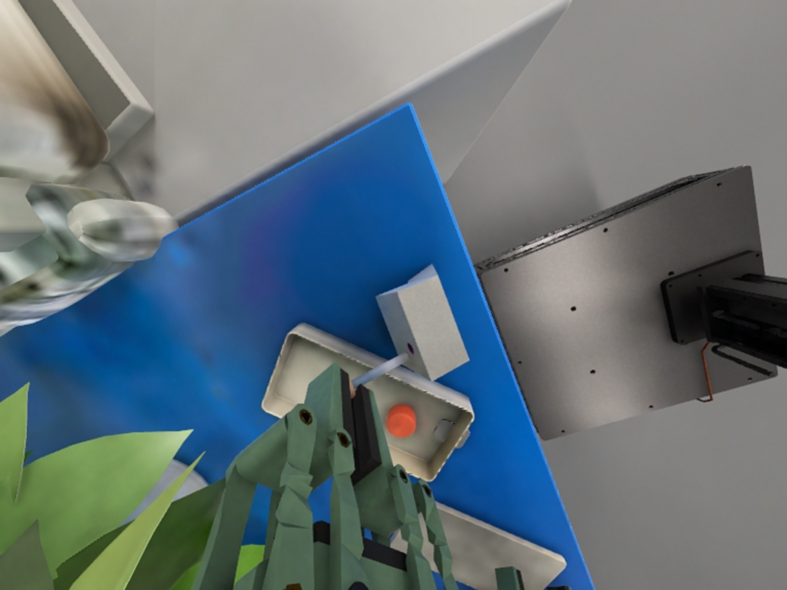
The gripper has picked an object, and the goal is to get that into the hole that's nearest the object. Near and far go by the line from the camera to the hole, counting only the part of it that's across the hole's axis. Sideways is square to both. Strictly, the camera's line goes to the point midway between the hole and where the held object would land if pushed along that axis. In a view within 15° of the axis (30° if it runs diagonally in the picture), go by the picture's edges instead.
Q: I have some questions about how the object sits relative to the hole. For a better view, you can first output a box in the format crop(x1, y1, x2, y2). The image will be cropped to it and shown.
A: crop(330, 330, 440, 440)
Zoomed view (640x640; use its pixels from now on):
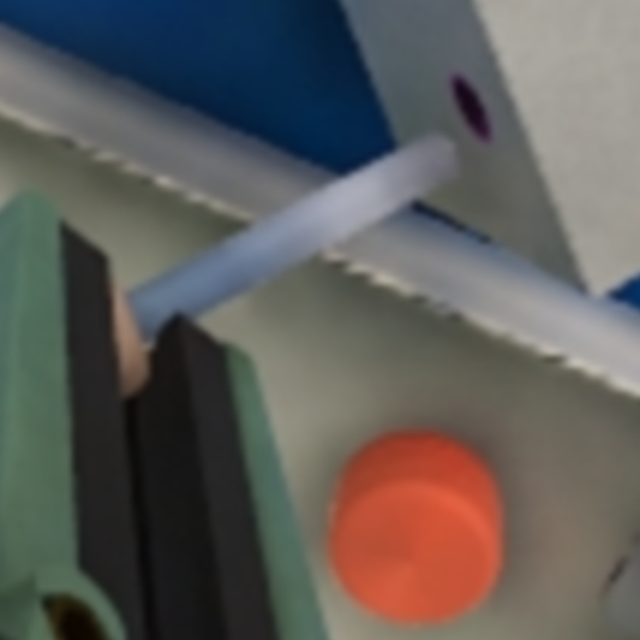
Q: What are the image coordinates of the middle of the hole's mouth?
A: (470, 107)
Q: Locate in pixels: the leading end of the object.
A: (450, 151)
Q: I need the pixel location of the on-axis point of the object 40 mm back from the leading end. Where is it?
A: (139, 311)
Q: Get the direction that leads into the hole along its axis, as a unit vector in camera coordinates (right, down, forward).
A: [0.88, -0.36, 0.32]
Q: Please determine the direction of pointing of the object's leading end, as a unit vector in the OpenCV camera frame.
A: [0.88, -0.37, 0.31]
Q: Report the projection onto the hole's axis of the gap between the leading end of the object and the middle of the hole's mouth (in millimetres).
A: 1.8 mm
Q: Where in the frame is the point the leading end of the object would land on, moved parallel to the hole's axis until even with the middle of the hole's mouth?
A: (463, 145)
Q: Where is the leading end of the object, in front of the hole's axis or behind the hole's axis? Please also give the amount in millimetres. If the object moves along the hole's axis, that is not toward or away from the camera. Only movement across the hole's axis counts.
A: Hard to tell from this view: somewhere between 6.0 mm behind and 16.0 mm behind. A closer look or another angle would help.
